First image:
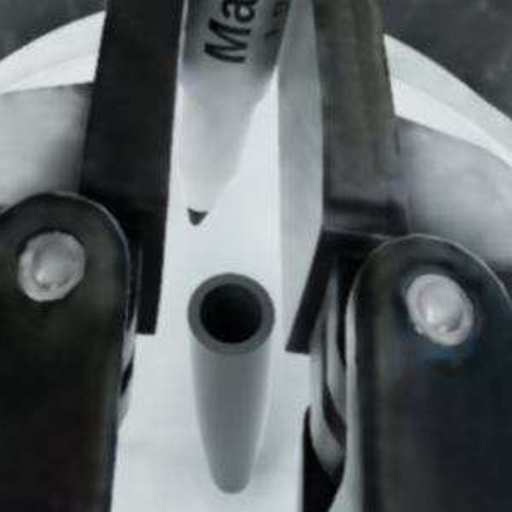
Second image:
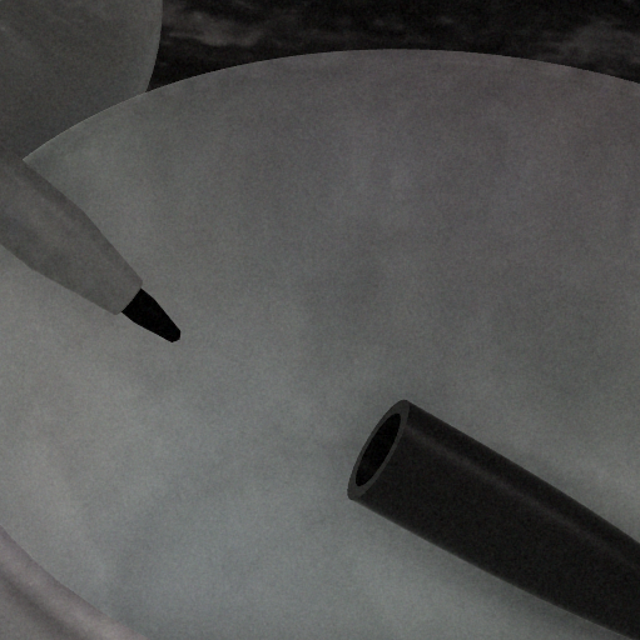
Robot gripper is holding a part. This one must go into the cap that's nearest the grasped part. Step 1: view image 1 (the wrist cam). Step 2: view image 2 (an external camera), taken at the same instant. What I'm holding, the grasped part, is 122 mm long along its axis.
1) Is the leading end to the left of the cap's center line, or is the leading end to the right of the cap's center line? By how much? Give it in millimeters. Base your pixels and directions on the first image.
4.8 mm left
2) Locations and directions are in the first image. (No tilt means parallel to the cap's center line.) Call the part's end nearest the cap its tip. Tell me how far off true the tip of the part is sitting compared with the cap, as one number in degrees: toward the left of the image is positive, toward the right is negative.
6°
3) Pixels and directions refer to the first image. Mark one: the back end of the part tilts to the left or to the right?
right
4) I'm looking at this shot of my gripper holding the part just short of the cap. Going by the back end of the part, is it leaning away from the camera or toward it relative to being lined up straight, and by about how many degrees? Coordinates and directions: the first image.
Toward the camera, 7°
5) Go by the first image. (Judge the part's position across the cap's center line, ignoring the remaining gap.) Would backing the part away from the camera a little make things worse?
No
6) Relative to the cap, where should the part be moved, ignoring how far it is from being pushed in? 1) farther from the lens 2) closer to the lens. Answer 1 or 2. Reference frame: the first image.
1
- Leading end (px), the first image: (195, 221)
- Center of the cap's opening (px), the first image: (231, 313)
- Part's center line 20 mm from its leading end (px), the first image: (210, 140)
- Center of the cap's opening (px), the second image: (378, 449)
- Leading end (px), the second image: (179, 339)
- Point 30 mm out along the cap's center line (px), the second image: (147, 320)
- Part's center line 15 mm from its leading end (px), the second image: (72, 252)
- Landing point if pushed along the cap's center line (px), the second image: (389, 457)
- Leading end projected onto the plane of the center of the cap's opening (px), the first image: (198, 334)
